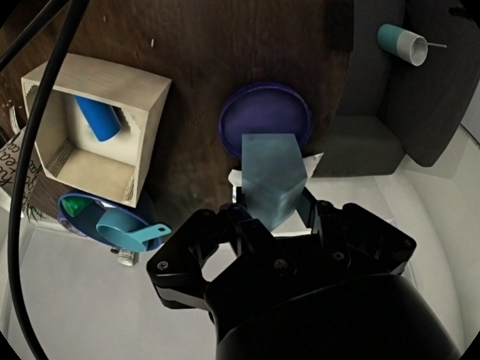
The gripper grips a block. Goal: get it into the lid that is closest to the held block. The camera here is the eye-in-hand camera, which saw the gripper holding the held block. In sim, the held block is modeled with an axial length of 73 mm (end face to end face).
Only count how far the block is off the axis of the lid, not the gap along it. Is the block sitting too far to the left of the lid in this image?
Yes

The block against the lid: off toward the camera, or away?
away

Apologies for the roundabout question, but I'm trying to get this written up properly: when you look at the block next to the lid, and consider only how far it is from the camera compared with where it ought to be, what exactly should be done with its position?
Move it closer to the camera
